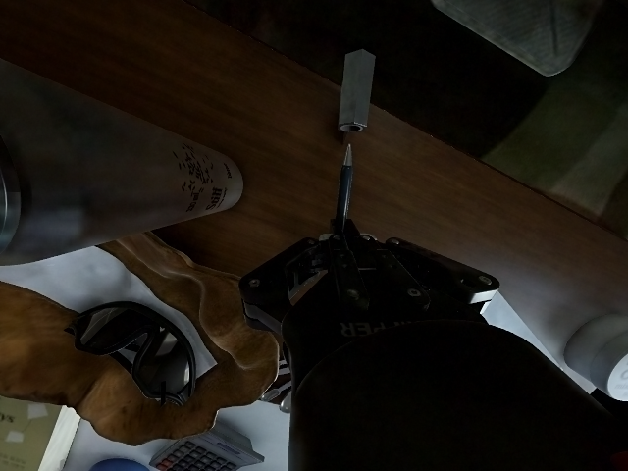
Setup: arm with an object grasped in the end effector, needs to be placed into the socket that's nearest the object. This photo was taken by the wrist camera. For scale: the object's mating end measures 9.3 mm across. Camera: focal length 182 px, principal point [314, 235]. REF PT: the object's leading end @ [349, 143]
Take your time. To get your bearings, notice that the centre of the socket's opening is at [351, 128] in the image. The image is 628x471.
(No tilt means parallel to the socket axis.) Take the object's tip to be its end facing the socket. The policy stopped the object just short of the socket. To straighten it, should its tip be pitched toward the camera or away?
Its tip should be pitched away from the camera.
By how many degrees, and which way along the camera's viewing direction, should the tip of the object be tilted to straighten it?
14° away from the camera
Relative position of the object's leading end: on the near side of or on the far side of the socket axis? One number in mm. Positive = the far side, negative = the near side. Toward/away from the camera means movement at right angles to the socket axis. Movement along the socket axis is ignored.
1.7
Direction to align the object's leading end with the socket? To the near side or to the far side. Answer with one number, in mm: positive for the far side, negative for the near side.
-1.7
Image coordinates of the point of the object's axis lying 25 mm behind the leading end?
[345, 178]
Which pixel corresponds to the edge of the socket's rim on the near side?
[351, 125]
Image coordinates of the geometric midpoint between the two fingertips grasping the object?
[339, 228]
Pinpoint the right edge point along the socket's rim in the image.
[360, 128]
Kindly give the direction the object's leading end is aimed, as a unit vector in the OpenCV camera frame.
[0.03, -0.88, -0.48]
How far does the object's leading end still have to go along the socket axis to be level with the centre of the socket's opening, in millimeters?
9.3 mm
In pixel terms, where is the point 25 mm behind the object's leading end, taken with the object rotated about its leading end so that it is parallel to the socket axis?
[345, 178]
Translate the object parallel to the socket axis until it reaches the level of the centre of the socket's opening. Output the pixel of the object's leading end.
[351, 129]
